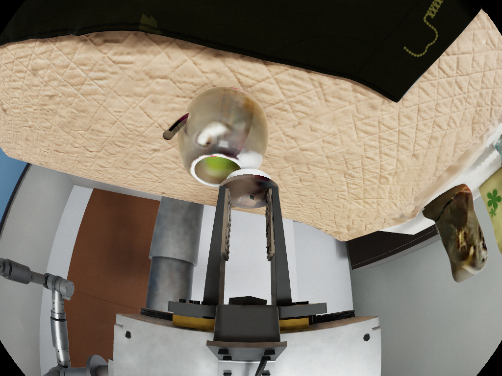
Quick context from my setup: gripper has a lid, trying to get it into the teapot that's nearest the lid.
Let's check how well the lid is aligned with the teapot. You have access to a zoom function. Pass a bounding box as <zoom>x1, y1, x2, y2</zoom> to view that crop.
<zoom>160, 80, 340, 260</zoom>
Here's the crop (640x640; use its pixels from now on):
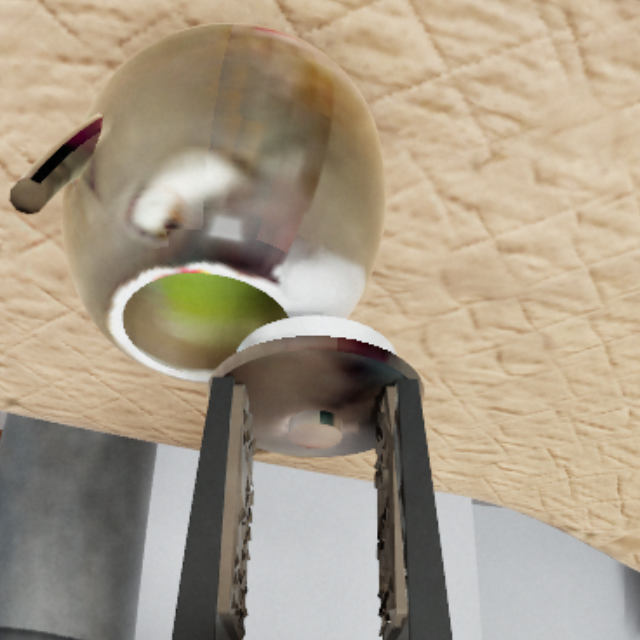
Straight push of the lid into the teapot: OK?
No. Move the lid 25.1 mm left and 4.9 mm farther from the camera. Then push it straight in.
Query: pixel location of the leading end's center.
(316,365)
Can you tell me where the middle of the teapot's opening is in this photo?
(206,329)
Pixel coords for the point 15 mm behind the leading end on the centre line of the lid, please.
(315,426)
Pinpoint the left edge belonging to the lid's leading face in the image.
(235,359)
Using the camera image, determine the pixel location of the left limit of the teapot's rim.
(122,323)
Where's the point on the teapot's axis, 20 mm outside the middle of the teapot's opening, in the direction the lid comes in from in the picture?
(197,404)
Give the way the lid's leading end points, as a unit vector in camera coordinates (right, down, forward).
[0.01, -0.85, 0.53]
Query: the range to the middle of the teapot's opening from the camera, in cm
16.6 cm
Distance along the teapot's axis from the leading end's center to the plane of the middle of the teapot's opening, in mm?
11.1 mm
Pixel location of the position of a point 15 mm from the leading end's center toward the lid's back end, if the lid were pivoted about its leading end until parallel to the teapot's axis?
(315,425)
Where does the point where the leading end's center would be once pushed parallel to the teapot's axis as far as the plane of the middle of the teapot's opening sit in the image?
(317,324)
